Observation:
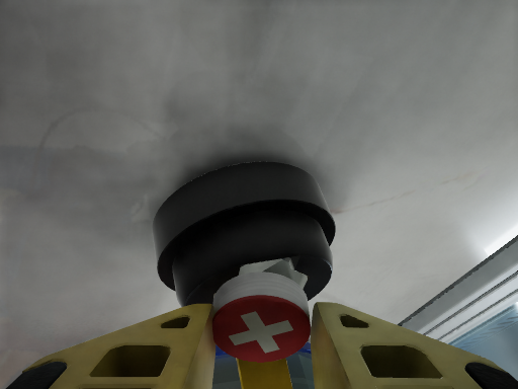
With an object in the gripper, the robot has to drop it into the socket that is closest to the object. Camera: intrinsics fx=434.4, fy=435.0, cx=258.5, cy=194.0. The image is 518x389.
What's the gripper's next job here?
Swing the object's rear end 12° to the right and 21° away from the viewer, pivoting on its leading end. Move the object 1 mm to the right and 12 mm away from the viewer. Then slide it straight in.
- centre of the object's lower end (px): (260, 304)
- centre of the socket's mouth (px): (261, 291)
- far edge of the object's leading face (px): (265, 334)
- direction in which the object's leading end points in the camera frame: [0.00, -0.57, 0.82]
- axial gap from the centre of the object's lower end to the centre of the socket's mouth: 8 mm
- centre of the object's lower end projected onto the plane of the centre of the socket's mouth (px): (251, 273)
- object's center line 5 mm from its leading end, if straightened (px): (266, 324)
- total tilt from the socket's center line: 23°
